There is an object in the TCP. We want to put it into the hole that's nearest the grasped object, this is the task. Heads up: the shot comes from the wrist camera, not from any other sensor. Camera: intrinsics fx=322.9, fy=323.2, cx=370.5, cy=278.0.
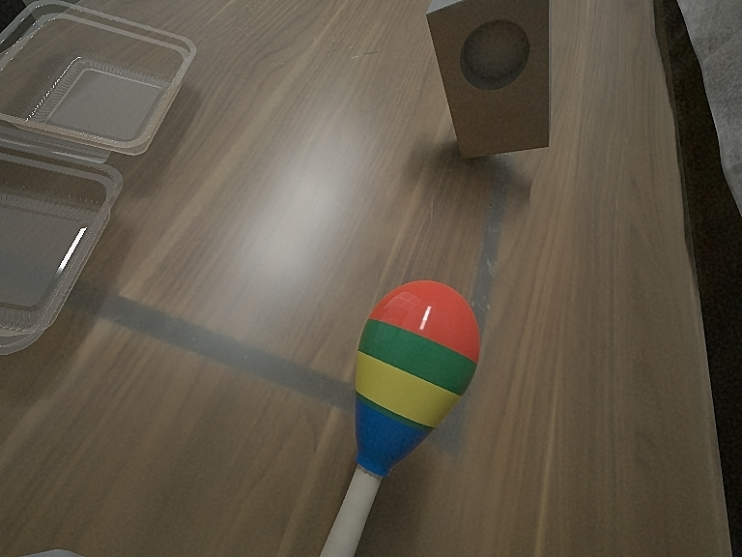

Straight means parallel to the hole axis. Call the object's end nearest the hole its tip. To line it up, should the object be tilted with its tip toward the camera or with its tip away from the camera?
Tilt it 12° with its tip away from the camera.

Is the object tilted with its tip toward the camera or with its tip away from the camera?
It's tilted 12° with its tip toward the camera.

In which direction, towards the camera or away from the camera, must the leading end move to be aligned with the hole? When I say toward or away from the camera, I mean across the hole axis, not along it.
away

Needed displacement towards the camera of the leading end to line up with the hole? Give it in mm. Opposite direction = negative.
-4

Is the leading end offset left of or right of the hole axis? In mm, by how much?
right, 3 mm

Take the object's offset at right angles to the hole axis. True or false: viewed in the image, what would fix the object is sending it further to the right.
False

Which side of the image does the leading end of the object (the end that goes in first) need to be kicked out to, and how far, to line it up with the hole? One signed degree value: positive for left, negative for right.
7°
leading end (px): (442, 285)
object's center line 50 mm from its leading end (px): (406, 377)
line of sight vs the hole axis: 28°
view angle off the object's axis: 74°
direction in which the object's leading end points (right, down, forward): [0.40, -0.89, 0.21]
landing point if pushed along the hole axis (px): (498, 52)
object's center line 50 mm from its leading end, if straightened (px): (419, 380)
